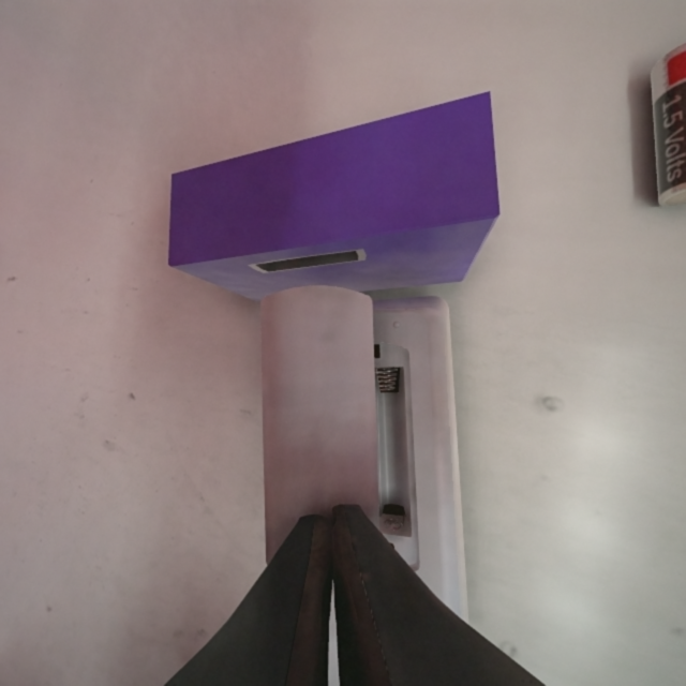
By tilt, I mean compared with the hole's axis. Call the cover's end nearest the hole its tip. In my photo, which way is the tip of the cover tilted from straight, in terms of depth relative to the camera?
Toward the camera

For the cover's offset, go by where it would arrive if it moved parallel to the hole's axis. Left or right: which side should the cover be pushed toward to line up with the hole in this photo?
left

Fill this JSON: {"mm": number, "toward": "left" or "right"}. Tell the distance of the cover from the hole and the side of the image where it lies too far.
{"mm": 2.3, "toward": "right"}

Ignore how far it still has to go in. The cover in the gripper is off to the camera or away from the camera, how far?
To the camera, 10.6 mm.

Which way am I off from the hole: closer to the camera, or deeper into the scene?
Closer to the camera.

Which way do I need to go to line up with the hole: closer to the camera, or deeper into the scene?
Deeper into the scene.
